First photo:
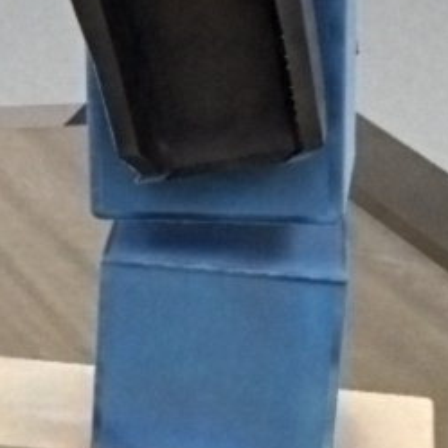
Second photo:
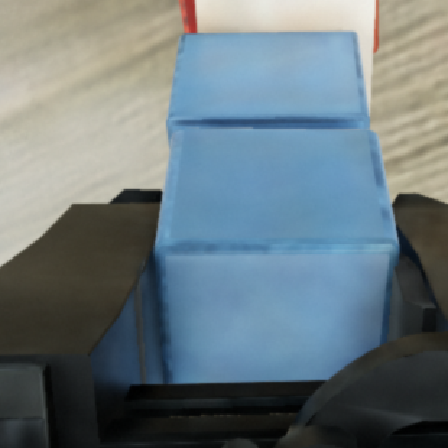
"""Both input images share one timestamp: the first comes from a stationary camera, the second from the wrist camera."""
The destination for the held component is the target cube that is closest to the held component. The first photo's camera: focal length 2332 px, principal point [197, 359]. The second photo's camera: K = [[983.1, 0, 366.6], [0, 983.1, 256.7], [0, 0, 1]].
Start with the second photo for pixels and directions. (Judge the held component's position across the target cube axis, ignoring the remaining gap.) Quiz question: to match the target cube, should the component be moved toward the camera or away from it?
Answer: Away from it

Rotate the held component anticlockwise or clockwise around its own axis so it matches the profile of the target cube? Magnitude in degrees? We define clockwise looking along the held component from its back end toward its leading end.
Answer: 3° anticlockwise

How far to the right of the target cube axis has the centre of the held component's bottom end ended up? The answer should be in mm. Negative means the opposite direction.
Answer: +1

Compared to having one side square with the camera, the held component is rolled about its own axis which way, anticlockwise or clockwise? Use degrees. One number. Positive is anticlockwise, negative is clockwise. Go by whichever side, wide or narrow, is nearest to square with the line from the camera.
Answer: -1

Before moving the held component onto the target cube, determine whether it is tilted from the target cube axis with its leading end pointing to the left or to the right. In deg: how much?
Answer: 0°

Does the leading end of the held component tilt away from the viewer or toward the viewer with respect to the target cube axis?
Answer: away

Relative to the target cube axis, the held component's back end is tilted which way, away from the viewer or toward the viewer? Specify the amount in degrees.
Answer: 4° toward
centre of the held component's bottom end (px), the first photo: [226, 190]
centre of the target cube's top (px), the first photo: [230, 229]
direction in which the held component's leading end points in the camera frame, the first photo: [0.01, 0.93, 0.36]
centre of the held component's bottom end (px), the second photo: [275, 215]
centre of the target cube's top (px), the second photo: [271, 201]
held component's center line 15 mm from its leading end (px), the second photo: [276, 276]
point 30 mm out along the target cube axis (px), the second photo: [271, 340]
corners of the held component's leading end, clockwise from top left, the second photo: [171, 122], [379, 126], [365, 296], [181, 296]
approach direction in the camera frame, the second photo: [-0.07, -0.65, 0.76]
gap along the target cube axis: 5 mm
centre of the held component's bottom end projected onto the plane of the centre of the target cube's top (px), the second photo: [275, 196]
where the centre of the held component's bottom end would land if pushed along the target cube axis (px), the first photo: [223, 227]

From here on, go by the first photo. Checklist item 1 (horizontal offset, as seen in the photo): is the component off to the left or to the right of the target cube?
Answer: Left

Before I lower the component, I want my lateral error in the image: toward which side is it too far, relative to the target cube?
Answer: The left.

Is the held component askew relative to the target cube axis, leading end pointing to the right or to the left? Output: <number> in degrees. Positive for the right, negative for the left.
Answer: +4

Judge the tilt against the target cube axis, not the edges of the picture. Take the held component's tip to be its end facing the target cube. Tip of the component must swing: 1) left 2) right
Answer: 1
